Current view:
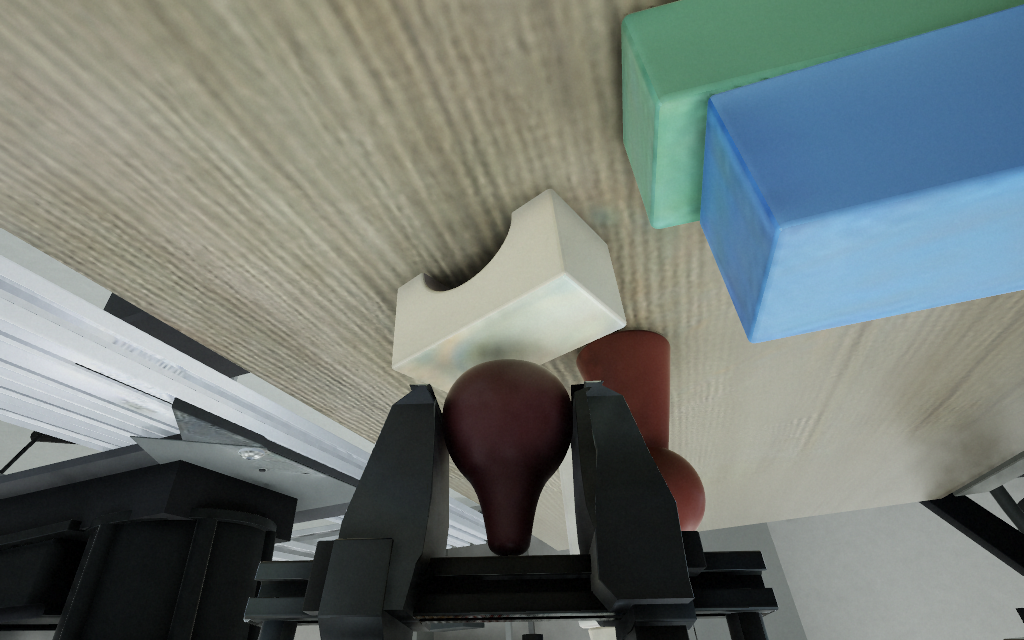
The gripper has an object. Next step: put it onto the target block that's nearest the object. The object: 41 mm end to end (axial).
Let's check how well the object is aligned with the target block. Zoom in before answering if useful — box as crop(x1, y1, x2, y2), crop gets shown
crop(290, 210, 690, 610)
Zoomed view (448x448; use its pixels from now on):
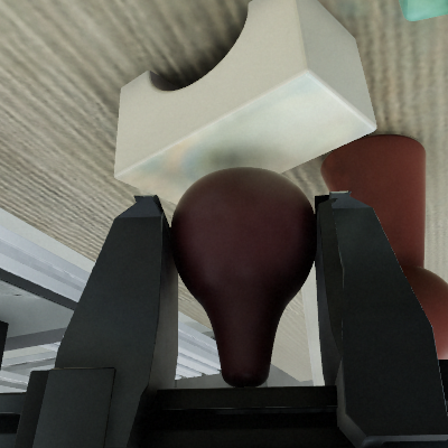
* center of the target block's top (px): [240, 156]
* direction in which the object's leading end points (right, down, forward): [-0.01, -0.75, 0.66]
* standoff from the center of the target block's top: 10.7 mm
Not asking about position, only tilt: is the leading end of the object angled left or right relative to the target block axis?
right
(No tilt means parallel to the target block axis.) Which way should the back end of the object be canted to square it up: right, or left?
It should be canted right.
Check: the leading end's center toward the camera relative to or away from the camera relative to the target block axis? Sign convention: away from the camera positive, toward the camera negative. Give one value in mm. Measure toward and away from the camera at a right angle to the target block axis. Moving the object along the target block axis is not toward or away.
+3.1
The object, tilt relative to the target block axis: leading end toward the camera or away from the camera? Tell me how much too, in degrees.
away, 7°
